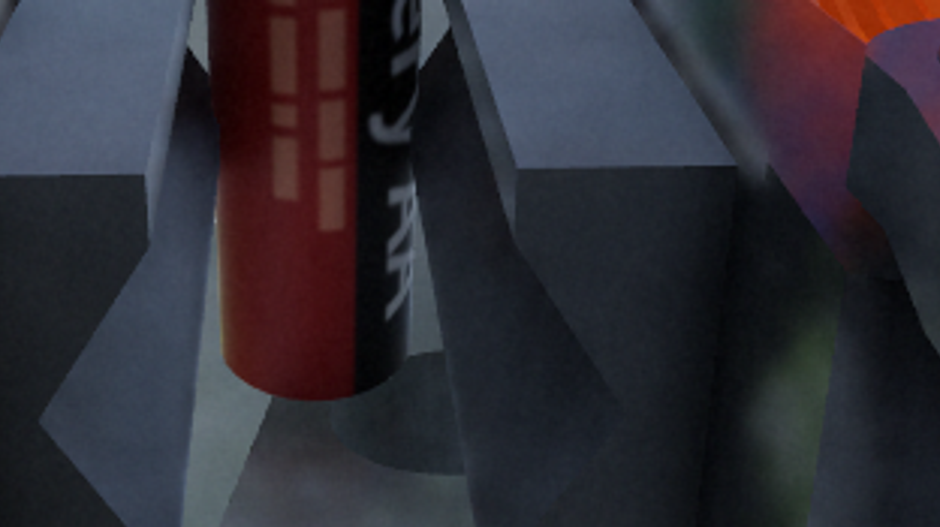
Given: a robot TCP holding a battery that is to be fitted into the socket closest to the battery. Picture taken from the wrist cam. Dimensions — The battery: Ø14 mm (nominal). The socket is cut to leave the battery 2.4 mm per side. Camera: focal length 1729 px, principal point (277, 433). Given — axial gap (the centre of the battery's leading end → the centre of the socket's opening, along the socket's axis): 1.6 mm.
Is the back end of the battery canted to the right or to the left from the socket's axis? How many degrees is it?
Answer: 5 degrees right
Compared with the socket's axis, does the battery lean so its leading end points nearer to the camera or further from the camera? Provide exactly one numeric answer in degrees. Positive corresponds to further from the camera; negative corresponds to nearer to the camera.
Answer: 6
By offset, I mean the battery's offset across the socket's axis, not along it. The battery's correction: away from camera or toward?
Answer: Toward the camera.
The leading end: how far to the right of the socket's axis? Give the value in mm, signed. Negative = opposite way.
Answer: -10.4
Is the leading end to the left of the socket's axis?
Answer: Yes
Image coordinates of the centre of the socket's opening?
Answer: (459, 407)
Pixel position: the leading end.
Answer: (315, 365)
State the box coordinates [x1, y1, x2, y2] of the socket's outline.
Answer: [329, 348, 592, 474]
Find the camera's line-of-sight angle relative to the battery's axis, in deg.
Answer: 57
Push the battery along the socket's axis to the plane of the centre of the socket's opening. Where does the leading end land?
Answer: (316, 384)
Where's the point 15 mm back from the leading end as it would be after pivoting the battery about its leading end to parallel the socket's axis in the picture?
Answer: (297, 177)
